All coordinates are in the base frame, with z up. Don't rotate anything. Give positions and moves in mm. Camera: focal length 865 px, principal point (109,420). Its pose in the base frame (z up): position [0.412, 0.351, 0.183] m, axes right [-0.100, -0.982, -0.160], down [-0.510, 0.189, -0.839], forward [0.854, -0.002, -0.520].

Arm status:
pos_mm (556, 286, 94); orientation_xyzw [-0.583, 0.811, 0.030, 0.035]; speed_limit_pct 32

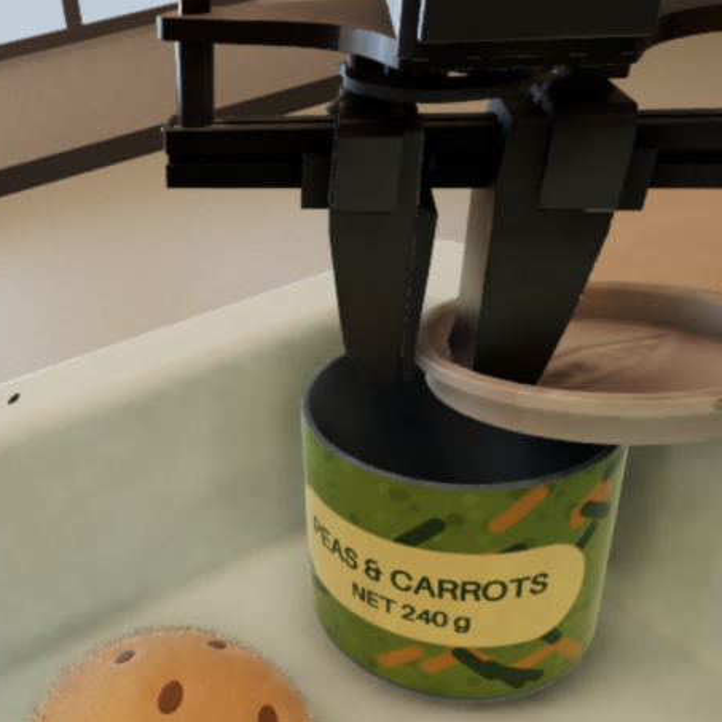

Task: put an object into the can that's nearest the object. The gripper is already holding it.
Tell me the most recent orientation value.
[-0.583, 0.811, 0.030, 0.035]
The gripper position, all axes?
(556, 286, 94)
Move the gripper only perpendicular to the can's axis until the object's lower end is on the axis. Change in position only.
(14, 19, 0)
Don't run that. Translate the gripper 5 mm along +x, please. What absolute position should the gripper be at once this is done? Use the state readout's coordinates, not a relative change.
(561, 286, 94)
